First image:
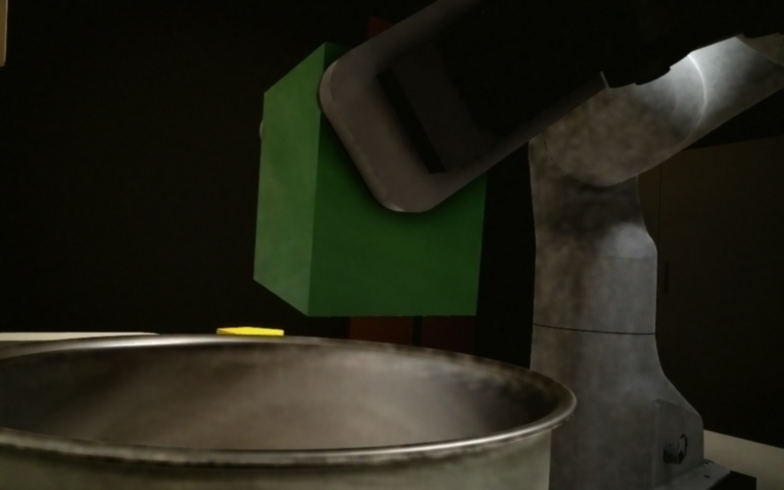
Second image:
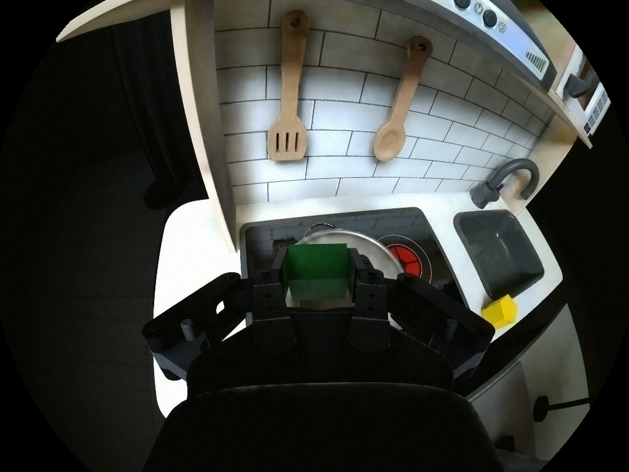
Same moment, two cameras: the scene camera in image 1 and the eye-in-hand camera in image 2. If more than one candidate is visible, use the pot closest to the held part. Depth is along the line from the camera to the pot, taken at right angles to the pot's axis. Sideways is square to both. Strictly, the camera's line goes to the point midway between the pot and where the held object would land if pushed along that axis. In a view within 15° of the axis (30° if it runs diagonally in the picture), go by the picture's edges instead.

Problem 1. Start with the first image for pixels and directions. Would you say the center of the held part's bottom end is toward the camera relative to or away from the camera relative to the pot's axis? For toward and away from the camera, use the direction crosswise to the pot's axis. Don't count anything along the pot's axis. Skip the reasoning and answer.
Toward
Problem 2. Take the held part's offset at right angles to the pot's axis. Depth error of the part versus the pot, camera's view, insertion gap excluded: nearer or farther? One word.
nearer
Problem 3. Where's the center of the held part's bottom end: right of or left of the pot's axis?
Right
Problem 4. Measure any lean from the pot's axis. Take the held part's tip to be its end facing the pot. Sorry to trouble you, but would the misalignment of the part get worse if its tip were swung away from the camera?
Yes
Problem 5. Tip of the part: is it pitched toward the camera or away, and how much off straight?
Away, 6°
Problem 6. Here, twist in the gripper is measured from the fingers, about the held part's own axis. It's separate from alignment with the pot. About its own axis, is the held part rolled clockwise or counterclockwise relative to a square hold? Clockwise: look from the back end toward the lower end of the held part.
Counterclockwise
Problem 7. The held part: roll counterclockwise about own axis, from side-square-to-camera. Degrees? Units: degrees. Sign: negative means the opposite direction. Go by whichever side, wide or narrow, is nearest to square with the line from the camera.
20
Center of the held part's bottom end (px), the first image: [350, 295]
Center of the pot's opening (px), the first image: [274, 365]
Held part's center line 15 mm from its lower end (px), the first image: [356, 208]
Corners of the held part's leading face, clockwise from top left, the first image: [253, 279], [377, 281], [476, 315], [307, 316]
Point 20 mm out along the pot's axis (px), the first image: [281, 270]
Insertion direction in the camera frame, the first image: [-0.06, 1.00, -0.06]
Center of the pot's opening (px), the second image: [347, 285]
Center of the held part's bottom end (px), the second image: [317, 284]
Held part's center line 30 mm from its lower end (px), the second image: [318, 265]
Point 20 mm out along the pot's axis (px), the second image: [353, 276]
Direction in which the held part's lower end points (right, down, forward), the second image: [0.00, 0.60, 0.80]
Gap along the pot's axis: 1.6 cm
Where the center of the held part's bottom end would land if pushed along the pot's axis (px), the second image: [315, 291]
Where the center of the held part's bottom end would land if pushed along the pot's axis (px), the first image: [344, 391]
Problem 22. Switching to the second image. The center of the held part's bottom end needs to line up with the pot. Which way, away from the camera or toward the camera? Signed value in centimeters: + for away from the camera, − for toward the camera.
1.8
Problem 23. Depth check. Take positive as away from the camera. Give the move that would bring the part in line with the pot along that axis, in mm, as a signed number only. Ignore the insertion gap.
+18
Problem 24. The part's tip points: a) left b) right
b
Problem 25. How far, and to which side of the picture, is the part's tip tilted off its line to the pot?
6° to the right
